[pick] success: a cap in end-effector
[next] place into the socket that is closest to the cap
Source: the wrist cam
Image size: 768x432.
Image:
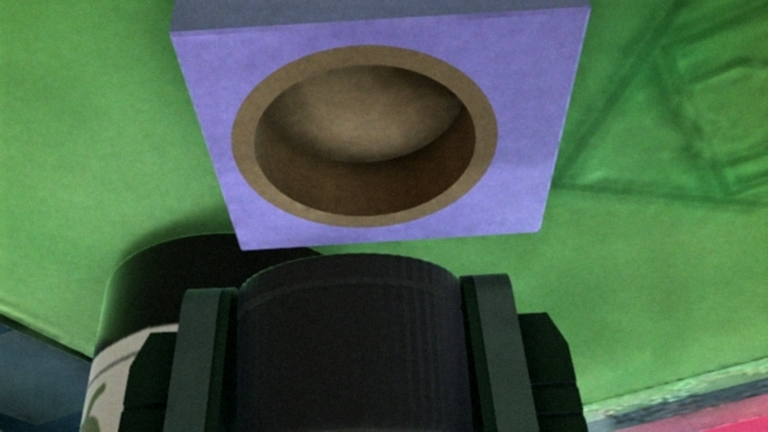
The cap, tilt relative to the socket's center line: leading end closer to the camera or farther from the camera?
Closer
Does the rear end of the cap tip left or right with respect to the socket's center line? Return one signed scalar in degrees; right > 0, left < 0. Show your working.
Leading end at (350, 290)
20 mm back along its center line: (355, 429)
If it were straight, that would be at (354, 420)
The difference has a component of 0.6 px right
At about 7.46 px/mm, that's 0.6 / 7.46 = 0.1 mm
Its rear end leans asin(0.1 / 20) = 0° that way
Answer: 0
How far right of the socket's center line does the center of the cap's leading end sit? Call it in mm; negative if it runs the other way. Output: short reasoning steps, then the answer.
Leading end at (350, 290), socket at (365, 149)
Gap along the axis ≈ 28.3 mm
Pushed straight in, it lands at (346, 149)
Its miss has a component of 19.6 px left
Scale that way ≈ 5.83 px/mm
Offset = 19.6 / 5.83 = 3.4 mm
Answer: -3.4
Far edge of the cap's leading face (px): (353, 323)
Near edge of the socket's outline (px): (363, 64)
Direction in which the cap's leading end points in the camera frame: [-0.05, -0.90, 0.42]
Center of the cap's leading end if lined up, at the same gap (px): (373, 290)
